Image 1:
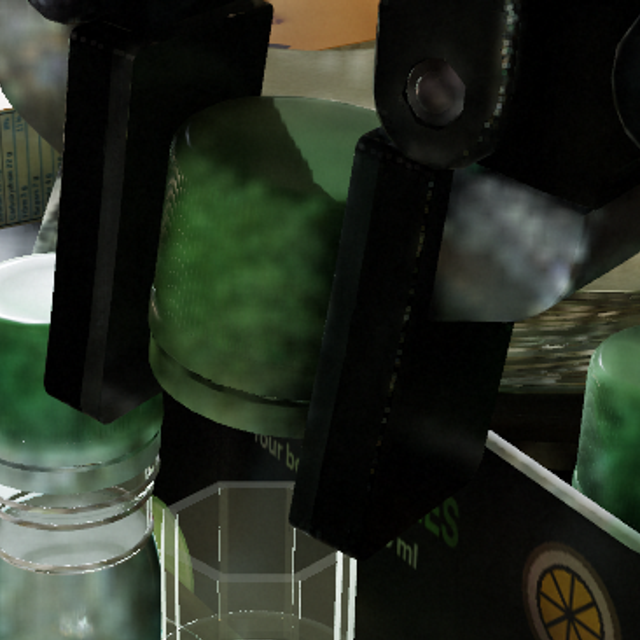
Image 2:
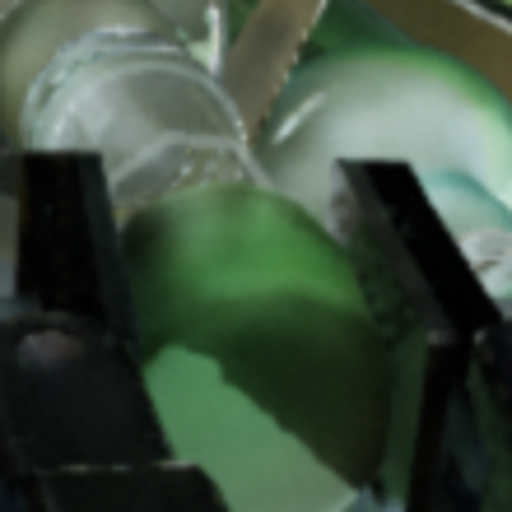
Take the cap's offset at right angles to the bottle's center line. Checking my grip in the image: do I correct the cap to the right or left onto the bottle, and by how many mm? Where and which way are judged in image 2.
Right, 2 mm

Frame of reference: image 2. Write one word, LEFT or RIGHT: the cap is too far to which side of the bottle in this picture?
LEFT

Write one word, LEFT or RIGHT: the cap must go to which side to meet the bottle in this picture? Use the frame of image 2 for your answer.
RIGHT

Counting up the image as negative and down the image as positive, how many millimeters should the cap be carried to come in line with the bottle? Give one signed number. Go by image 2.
-1 mm

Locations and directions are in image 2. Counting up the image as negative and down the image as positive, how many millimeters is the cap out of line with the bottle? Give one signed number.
+1 mm

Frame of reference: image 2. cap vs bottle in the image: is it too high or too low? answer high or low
low

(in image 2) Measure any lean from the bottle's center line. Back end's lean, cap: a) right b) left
b

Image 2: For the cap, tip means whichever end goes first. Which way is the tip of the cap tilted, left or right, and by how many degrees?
Right, 8 degrees

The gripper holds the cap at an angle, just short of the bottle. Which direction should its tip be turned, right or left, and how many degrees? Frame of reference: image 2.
Left, 8 degrees
